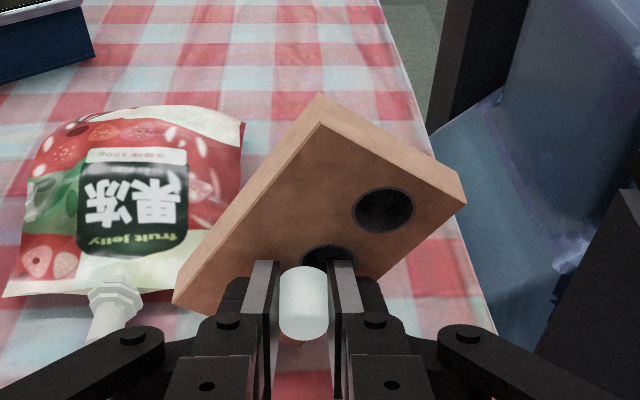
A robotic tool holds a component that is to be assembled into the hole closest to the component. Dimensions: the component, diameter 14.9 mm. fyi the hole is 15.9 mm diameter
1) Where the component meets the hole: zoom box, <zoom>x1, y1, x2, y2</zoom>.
<zoom>220, 210, 380, 370</zoom>
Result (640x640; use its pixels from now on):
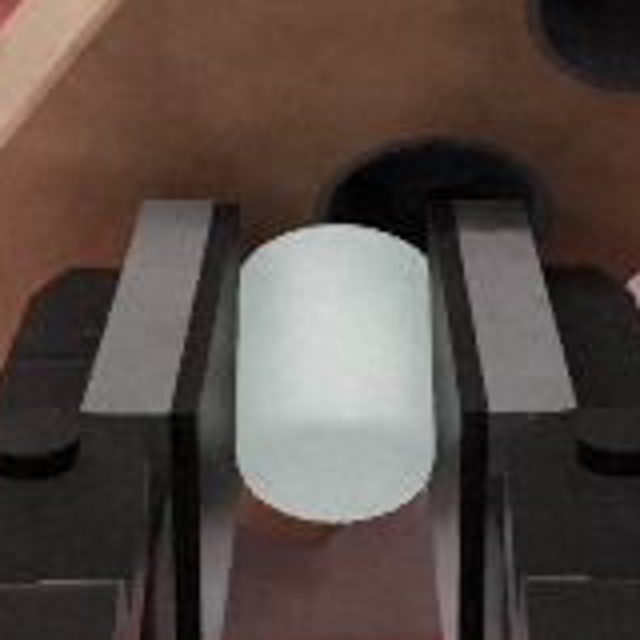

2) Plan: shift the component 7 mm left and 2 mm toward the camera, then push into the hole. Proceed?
Not yet. That move goes the wrong way. Shift the component 7 mm right and 2 mm toward the camera. Then guide it straight in.
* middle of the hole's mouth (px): [432, 217]
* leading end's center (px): [338, 287]
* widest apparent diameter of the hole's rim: 213 px
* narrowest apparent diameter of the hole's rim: 138 px
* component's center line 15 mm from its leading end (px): [335, 461]
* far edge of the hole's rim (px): [433, 284]
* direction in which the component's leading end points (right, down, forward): [-0.01, -0.68, 0.73]
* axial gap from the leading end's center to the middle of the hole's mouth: 5 mm
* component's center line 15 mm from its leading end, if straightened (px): [340, 460]
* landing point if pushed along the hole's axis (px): [337, 234]
